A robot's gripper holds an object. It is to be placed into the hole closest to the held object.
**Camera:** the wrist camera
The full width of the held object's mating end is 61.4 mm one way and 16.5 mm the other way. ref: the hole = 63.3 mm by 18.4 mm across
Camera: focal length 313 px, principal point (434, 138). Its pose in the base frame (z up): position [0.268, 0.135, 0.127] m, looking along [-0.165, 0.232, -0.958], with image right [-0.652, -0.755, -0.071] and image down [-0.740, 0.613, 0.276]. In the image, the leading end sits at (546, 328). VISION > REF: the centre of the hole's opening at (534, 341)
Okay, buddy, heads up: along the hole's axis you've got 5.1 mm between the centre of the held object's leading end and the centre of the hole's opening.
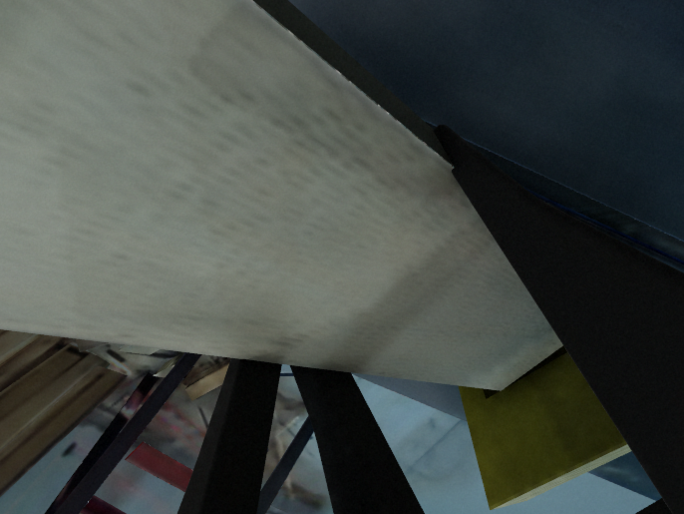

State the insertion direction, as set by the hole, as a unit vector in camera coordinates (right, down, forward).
[0.62, 0.54, 0.57]
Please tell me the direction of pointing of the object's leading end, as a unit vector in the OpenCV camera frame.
[0.62, 0.53, 0.58]
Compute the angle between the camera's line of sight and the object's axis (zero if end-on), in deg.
23
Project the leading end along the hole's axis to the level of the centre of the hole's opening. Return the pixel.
(551, 331)
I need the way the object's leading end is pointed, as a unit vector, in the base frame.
[-0.89, 0.00, -0.46]
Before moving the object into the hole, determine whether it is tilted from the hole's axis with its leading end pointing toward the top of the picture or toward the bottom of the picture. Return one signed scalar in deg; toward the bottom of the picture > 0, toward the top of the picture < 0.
-1
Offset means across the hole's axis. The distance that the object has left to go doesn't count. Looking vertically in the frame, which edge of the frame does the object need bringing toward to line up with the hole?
The bottom edge
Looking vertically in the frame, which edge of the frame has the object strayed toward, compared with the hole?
The top edge
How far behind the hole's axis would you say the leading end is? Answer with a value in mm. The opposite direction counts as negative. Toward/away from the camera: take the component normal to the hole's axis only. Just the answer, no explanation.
-6.4
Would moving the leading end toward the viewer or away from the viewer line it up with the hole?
Away
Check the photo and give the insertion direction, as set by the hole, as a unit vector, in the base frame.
[-0.90, 0.00, -0.44]
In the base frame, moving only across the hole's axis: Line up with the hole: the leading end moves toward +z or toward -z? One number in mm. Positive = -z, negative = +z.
-0.2
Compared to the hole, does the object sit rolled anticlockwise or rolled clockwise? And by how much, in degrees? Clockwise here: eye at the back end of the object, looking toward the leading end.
5° anticlockwise
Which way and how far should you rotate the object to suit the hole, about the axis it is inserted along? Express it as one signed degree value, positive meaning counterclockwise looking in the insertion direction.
-5°
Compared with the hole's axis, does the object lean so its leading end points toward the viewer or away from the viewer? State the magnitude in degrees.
1° away
